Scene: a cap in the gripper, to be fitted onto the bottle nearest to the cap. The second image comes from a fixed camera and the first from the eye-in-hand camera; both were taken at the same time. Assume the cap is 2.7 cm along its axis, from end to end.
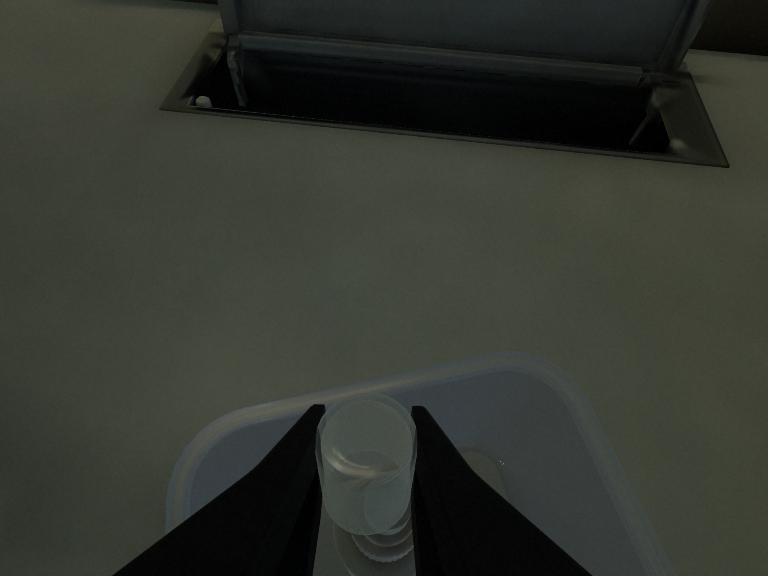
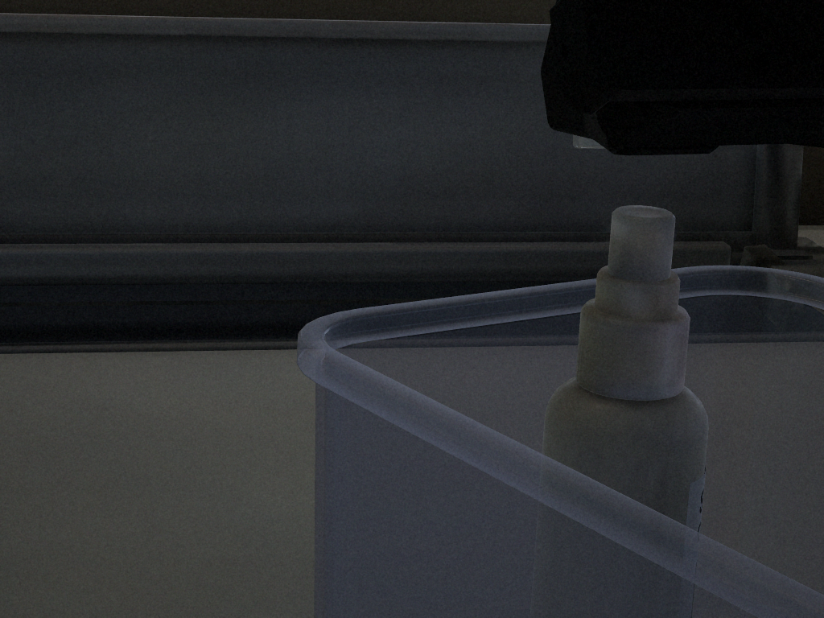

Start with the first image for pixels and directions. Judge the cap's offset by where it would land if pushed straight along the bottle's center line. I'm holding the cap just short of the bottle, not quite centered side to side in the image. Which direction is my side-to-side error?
Leftward.
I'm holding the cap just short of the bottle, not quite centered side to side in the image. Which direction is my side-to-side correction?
Rightward.
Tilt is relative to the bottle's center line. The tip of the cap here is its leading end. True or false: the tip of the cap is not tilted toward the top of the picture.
True
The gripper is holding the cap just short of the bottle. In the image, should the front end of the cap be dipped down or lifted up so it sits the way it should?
up
